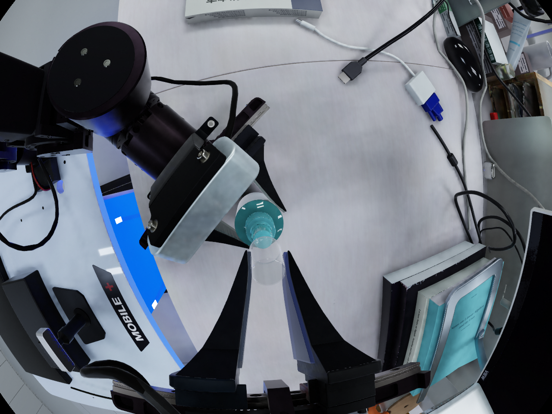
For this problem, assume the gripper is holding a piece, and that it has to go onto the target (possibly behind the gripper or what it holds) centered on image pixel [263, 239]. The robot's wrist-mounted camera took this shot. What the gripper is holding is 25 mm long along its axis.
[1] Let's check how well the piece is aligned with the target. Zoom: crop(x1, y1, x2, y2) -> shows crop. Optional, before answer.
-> crop(220, 200, 320, 300)
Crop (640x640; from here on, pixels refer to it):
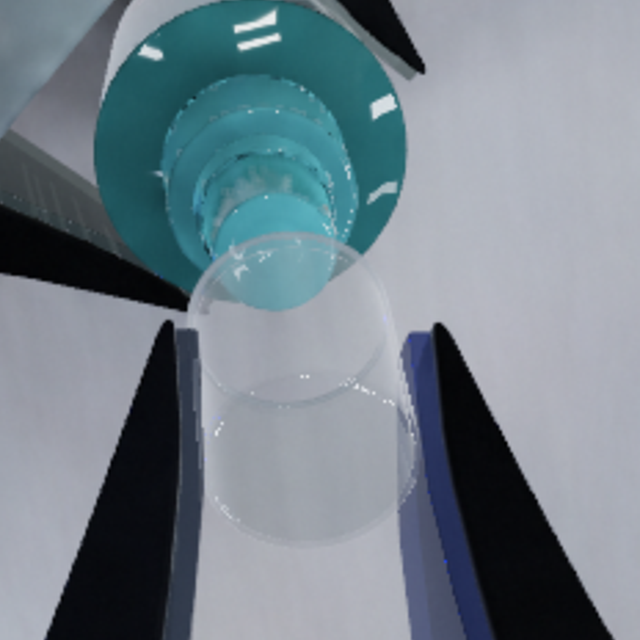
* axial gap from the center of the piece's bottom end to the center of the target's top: 22.8 mm
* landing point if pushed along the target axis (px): (274, 251)
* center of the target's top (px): (275, 254)
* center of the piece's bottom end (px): (288, 321)
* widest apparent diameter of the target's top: 125 px
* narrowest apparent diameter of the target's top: 118 px
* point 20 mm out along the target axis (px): (288, 315)
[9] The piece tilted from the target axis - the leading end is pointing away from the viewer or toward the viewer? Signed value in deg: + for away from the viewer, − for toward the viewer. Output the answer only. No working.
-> -9
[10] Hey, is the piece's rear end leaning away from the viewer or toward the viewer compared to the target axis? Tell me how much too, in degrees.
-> away, 9°
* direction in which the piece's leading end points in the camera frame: [-0.12, -0.33, 0.94]
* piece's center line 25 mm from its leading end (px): (311, 466)
